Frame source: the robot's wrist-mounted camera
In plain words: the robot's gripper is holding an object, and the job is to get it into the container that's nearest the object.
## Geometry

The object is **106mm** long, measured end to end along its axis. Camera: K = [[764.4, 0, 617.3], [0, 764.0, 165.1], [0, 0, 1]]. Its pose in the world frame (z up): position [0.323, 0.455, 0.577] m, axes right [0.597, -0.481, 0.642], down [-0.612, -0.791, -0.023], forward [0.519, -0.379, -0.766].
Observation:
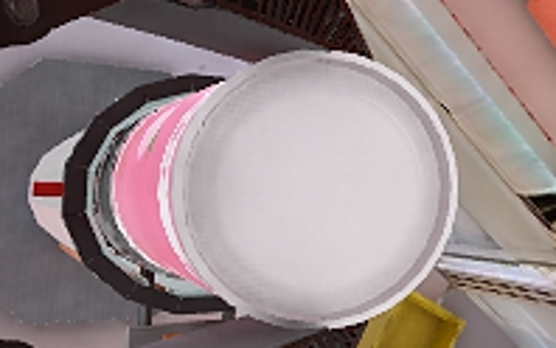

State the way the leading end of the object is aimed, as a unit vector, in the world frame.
[0.01, 0.00, -1.00]
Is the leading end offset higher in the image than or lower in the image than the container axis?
Higher
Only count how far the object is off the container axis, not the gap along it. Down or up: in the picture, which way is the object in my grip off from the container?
up
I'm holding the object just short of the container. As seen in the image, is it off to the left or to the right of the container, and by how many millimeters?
To the right, 3 mm
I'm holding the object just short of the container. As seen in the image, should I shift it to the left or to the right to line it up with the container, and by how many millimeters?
To the left, 3 mm
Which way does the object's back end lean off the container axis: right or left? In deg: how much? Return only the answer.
Left, 0.6°
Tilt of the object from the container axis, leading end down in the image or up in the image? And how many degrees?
Up, 0.4°
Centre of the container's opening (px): (209, 194)
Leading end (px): (220, 186)
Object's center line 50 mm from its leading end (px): (262, 187)
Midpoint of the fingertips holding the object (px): (328, 188)
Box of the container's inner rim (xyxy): [89, 93, 312, 294]
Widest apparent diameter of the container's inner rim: 224 px
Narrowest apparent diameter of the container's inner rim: 200 px
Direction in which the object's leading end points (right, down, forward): [-0.63, 0.02, 0.77]
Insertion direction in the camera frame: [-0.64, 0.02, 0.77]
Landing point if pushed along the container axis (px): (219, 186)
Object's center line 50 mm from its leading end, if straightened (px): (264, 186)
